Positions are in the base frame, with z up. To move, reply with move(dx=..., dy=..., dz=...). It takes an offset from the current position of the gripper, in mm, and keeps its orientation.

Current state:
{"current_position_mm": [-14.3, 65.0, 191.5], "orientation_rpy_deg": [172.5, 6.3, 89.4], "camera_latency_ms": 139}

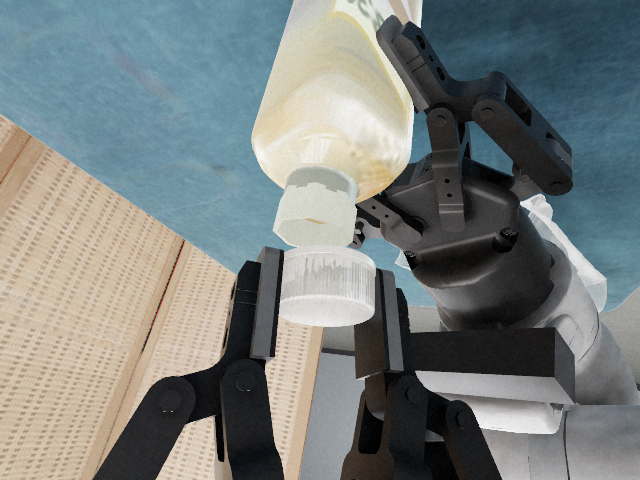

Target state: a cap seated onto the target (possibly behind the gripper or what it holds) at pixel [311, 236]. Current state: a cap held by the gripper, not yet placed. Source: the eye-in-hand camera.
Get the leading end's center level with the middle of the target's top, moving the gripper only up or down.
move(dx=0.0, dy=0.0, dz=-11.8)
